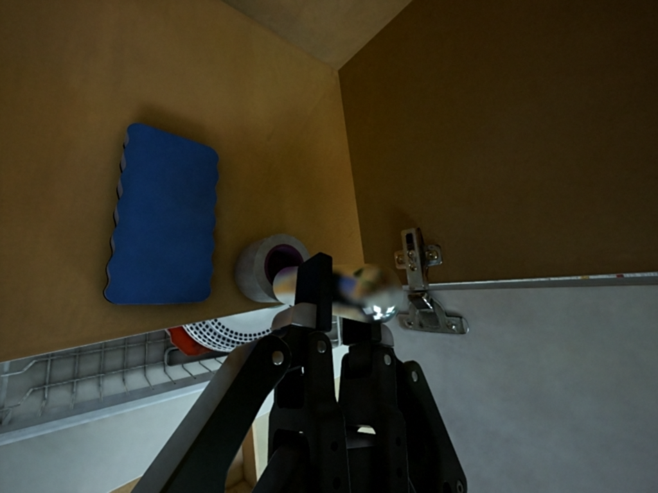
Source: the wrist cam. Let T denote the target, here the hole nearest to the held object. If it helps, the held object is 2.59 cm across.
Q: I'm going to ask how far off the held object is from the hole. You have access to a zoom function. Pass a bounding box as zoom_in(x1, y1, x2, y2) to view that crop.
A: zoom_in(260, 200, 450, 390)
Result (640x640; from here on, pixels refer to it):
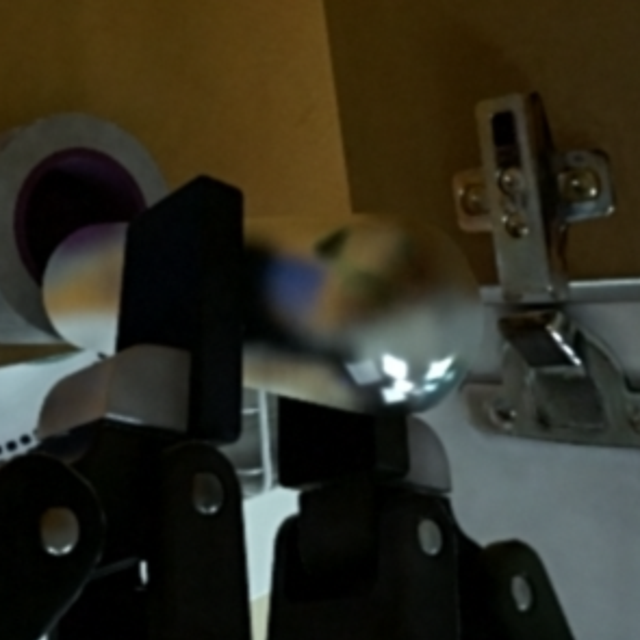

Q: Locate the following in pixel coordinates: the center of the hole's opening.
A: (85, 225)

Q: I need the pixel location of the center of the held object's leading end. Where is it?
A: (99, 286)

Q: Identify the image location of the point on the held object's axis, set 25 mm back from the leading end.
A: (159, 292)

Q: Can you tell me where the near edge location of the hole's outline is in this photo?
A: (24, 232)

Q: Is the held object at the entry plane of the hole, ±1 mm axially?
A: No

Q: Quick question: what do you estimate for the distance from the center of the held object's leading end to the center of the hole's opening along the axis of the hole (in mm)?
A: 10.1

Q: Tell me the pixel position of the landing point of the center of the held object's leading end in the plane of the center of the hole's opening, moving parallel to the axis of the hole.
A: (73, 288)

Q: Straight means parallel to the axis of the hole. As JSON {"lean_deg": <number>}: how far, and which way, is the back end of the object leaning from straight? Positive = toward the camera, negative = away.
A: {"lean_deg": 8}

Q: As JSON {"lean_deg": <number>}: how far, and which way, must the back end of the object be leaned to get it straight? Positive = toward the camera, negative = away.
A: {"lean_deg": -8}

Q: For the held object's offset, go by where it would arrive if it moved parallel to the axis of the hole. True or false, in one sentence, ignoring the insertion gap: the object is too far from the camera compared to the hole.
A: False, it is not too far from the camera.

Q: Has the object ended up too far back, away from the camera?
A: No

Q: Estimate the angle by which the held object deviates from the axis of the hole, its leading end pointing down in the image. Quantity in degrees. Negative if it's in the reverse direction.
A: -4
